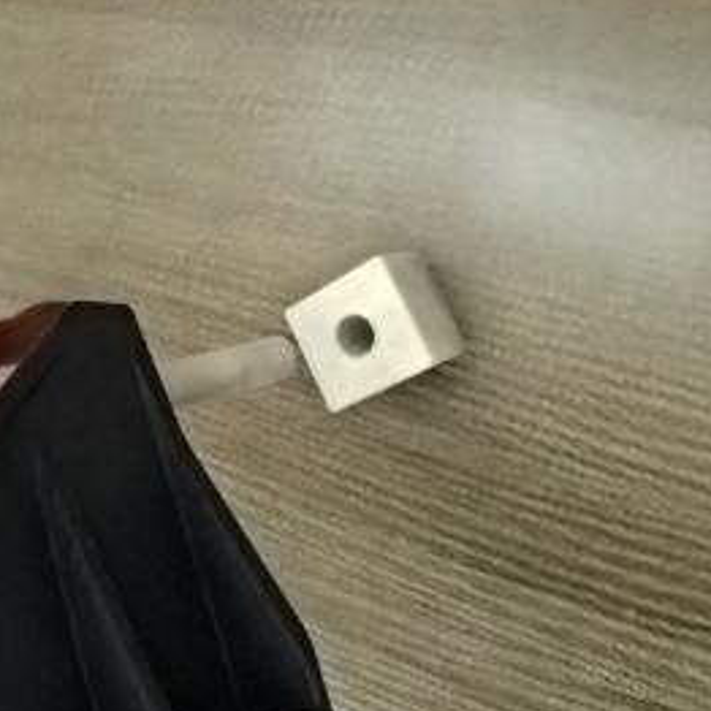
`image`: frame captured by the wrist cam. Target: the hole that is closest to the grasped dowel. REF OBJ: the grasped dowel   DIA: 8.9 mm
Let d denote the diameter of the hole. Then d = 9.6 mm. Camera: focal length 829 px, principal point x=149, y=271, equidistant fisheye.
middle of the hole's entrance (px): x=354, y=336
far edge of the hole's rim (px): x=336, y=341
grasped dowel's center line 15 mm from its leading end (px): x=226, y=371
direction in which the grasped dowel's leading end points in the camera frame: [0.79, -0.12, 0.60]
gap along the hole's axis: 36.1 mm
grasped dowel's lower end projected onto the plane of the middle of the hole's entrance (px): x=354, y=335
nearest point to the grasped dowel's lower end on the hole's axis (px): x=281, y=357
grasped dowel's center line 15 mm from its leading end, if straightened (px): x=241, y=367

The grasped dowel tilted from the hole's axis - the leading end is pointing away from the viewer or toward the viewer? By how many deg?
15 degrees toward

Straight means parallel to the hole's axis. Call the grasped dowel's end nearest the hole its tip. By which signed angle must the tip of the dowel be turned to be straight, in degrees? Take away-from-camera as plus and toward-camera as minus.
+15°

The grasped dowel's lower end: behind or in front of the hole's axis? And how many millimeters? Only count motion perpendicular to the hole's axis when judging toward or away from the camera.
0.1 mm behind

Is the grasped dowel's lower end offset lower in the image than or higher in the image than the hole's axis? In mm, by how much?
0.1 mm higher
